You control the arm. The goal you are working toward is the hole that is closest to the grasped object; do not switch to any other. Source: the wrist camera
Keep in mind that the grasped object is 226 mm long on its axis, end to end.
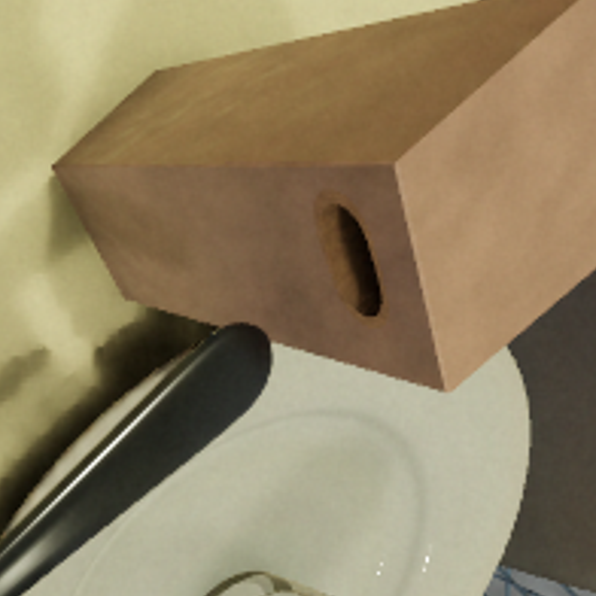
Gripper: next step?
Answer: Tilt the grasped object's tail end 3° away from the camera, pivoting on its leading end. Move the grasped object 13 mm toward the camera. Then slide it straight in.

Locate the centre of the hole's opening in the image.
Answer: [351, 263]

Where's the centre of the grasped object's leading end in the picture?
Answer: [268, 339]

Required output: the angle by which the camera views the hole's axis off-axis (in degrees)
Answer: 57°

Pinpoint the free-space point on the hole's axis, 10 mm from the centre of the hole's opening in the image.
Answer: [306, 303]

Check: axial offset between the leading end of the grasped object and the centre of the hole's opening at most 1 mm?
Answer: no

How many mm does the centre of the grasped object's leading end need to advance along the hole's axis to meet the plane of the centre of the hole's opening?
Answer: 13 mm

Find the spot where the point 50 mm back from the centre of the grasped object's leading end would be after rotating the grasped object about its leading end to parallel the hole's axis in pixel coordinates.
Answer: [72, 511]

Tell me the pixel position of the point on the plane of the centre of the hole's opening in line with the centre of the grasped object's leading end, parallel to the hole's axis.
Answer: [318, 294]

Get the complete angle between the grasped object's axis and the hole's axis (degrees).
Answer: 3°
